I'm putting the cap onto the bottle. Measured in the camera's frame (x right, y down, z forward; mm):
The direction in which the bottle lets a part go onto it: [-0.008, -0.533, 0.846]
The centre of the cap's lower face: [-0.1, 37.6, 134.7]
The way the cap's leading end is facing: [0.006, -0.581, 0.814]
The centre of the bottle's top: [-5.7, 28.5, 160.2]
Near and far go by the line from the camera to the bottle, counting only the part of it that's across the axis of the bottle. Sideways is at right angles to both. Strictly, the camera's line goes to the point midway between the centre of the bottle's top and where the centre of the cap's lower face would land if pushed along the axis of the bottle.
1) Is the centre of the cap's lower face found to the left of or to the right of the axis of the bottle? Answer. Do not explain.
Right
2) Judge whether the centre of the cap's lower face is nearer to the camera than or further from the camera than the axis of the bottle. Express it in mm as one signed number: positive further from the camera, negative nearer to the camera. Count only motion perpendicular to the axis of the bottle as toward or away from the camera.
-6
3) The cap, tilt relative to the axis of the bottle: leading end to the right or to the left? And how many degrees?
Right, 1°
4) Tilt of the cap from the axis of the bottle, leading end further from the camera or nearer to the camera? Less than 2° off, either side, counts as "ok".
Nearer
